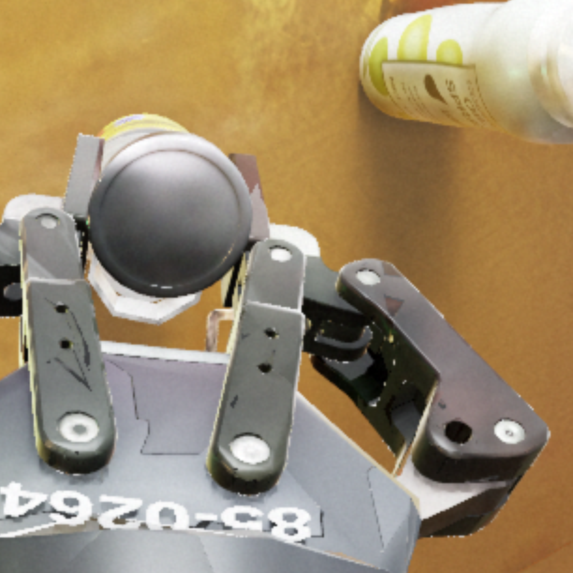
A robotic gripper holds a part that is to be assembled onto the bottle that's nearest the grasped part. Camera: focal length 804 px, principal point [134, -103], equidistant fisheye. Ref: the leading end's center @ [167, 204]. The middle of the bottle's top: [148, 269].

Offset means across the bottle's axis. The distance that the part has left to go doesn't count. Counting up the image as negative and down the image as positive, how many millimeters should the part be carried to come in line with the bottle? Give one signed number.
+18 mm

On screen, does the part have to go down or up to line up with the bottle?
Down
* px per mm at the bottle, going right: 4.1
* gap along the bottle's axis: 10 mm
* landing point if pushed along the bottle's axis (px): [165, 197]
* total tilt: 0.5°
